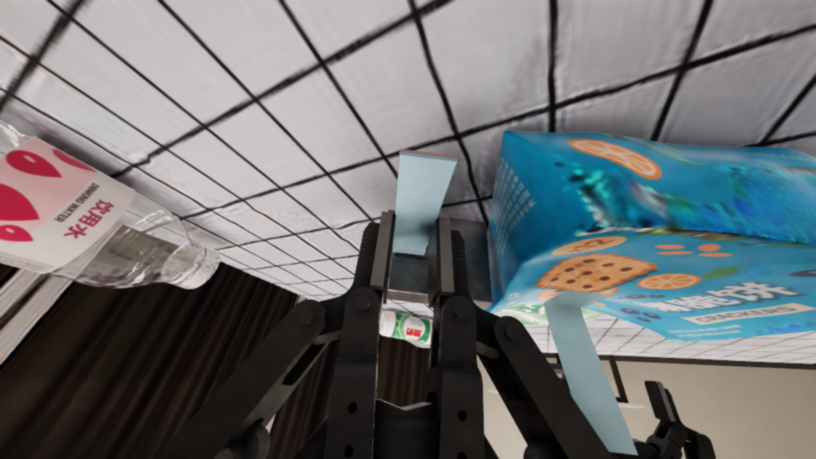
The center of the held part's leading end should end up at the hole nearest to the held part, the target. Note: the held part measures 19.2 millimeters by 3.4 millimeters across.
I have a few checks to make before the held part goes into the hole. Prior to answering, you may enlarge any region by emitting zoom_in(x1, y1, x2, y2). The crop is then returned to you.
zoom_in(340, 130, 480, 270)
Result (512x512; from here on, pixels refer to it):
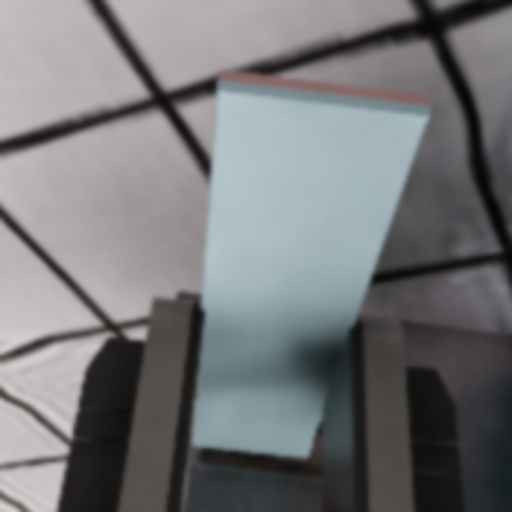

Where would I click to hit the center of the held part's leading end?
(249, 442)

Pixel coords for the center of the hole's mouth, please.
(269, 451)

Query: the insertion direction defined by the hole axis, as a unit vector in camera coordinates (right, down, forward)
[-0.07, 0.53, 0.84]

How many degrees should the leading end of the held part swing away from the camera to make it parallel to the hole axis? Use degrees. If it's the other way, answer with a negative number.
-2

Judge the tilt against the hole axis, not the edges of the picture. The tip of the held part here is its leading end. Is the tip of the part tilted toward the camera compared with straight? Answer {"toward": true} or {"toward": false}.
{"toward": false}

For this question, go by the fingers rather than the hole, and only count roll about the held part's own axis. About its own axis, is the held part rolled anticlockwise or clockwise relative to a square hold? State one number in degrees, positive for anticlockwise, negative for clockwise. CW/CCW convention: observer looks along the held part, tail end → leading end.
-1

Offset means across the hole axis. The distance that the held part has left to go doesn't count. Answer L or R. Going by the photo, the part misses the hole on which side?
L

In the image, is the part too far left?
Yes

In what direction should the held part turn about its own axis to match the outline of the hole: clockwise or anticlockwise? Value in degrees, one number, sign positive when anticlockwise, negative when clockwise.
-1

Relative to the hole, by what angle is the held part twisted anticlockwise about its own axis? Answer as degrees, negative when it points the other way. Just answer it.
1

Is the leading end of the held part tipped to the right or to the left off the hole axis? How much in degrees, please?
1° left
